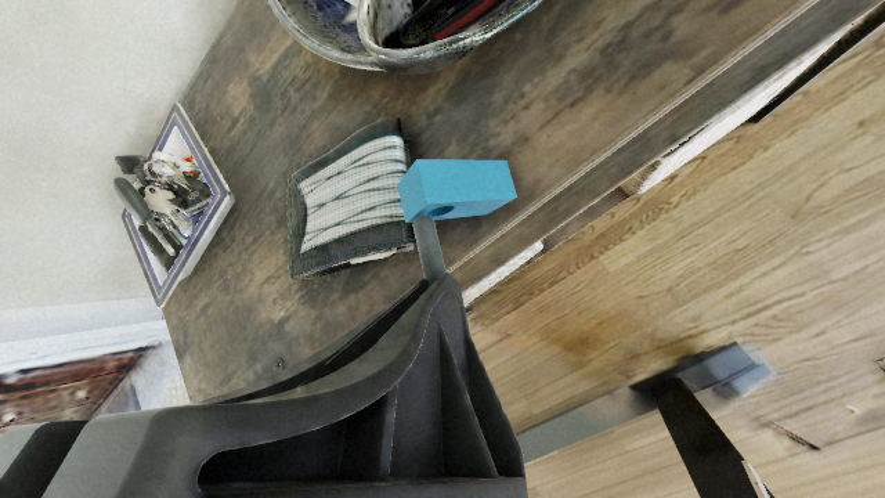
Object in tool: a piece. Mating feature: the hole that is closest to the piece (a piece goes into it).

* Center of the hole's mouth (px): x=439, y=211
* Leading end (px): x=422, y=218
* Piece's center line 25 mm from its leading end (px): x=433, y=267
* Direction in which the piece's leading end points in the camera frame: [-0.23, -0.96, 0.14]
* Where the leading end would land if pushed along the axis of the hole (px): x=421, y=213

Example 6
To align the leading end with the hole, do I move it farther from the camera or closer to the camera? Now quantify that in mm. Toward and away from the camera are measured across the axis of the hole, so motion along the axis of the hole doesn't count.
Unclear from this view: probably between 3.0 mm closer and 8.0 mm farther. A closer look or another angle would help.

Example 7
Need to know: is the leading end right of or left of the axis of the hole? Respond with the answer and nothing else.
Left
